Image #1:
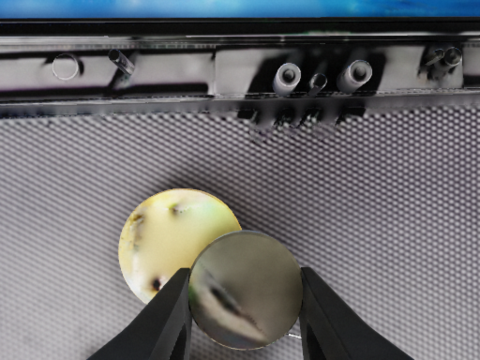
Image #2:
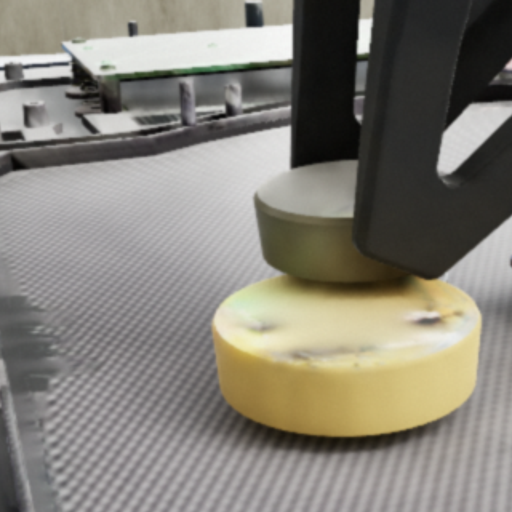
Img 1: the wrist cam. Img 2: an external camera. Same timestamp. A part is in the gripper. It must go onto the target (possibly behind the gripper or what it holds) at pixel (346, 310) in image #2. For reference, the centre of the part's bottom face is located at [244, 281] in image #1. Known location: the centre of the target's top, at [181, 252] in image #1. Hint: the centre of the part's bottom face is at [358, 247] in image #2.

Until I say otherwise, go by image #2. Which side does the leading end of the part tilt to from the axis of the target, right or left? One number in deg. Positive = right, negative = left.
1
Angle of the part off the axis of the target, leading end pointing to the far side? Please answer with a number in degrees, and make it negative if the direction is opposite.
1
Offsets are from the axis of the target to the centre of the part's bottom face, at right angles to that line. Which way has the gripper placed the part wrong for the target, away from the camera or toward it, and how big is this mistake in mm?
Away from the camera, 20.7 mm.
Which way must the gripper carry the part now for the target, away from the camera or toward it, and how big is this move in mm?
Toward the camera, 20.7 mm.
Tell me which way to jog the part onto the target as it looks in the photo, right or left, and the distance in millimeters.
Left, 2.1 millimeters
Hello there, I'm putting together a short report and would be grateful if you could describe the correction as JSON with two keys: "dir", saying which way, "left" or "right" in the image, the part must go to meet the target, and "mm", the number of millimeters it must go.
{"dir": "left", "mm": 2.1}
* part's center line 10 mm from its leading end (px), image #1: [245, 291]
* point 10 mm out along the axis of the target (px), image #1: [176, 260]
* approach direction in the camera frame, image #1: [-0.01, -0.03, 1.00]
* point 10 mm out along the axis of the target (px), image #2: [344, 246]
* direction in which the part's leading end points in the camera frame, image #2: [0.04, 0.93, 0.37]
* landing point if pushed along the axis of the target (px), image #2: [358, 262]
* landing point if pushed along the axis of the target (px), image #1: [244, 279]
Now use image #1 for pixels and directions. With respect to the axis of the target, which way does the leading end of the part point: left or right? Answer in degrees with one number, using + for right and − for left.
0
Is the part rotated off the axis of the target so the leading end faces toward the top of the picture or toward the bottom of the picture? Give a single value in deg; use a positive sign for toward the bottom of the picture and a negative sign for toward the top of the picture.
1
